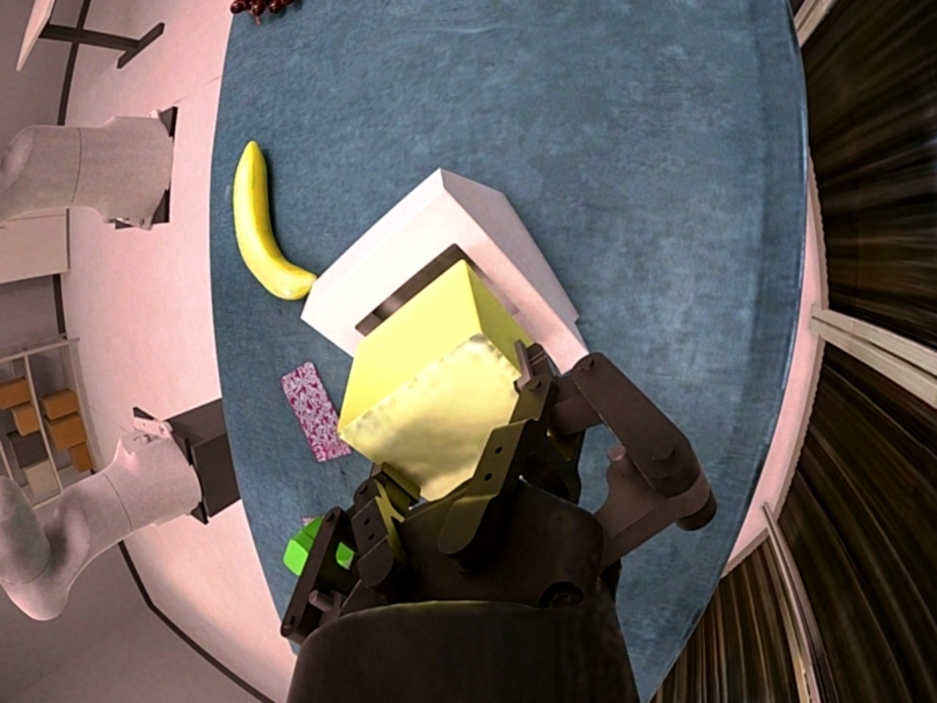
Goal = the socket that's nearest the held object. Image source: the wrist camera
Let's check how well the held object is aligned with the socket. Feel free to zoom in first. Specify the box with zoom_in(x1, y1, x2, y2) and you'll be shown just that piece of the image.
zoom_in(190, 140, 620, 570)
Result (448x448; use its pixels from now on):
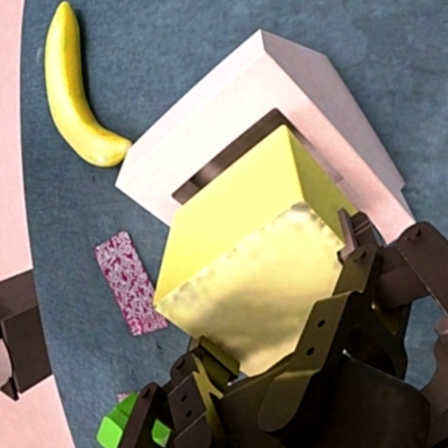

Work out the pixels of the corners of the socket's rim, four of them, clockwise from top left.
[169, 195], [275, 105], [362, 198], [262, 266]

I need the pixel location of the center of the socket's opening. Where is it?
[267, 196]

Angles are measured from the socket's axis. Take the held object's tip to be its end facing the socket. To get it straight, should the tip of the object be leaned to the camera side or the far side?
Lean it 7.7° to the camera side.

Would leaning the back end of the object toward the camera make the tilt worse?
Yes

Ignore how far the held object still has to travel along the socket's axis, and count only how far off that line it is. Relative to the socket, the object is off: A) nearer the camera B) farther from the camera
B

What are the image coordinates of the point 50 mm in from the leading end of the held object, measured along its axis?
[279, 281]

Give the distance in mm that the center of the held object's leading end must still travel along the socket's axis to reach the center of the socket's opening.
13.7 mm

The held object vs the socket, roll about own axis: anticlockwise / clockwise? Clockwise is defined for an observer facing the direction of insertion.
Clockwise

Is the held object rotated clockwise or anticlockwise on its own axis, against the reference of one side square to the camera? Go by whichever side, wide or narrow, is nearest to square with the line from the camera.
Anticlockwise

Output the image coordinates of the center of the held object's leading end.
[272, 217]

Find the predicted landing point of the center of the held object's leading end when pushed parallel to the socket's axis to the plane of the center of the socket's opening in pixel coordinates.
[270, 201]

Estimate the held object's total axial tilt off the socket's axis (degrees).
7.7°
